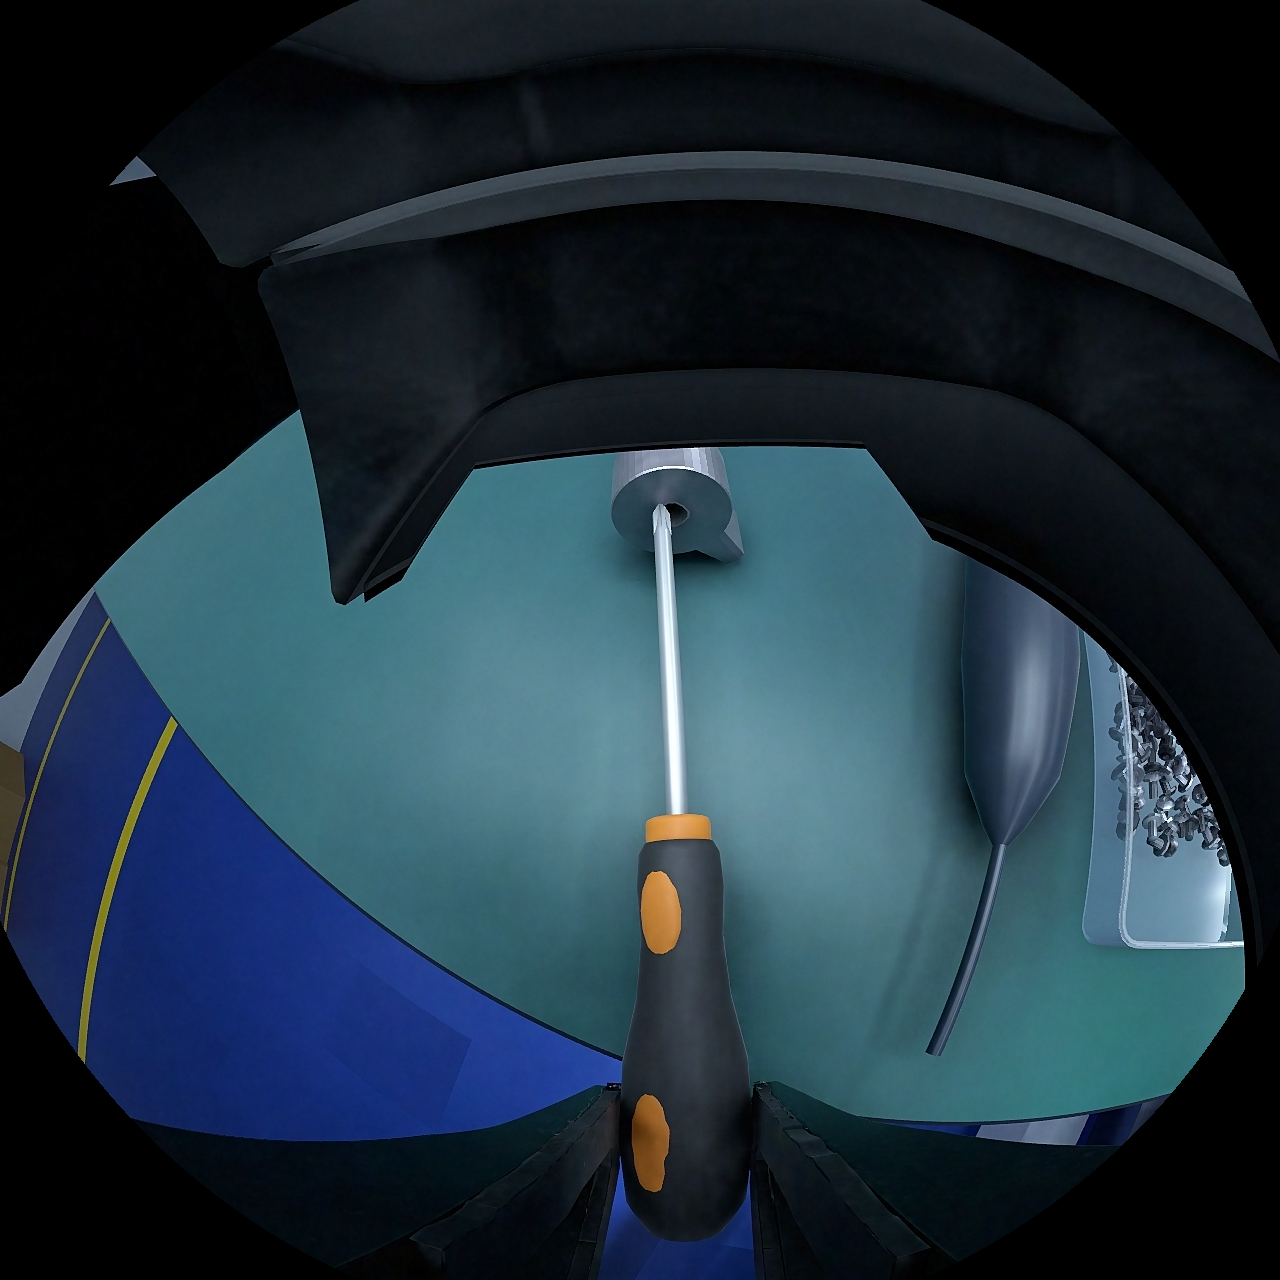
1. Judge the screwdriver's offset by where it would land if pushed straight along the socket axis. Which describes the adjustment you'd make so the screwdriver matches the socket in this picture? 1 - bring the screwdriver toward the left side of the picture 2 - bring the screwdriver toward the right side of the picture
2

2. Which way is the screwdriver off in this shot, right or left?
It's off to the left.

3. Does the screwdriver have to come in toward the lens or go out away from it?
out

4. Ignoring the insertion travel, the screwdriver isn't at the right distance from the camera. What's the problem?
It's too close to the camera.

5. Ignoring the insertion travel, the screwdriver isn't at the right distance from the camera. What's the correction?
Move it farther from the camera.
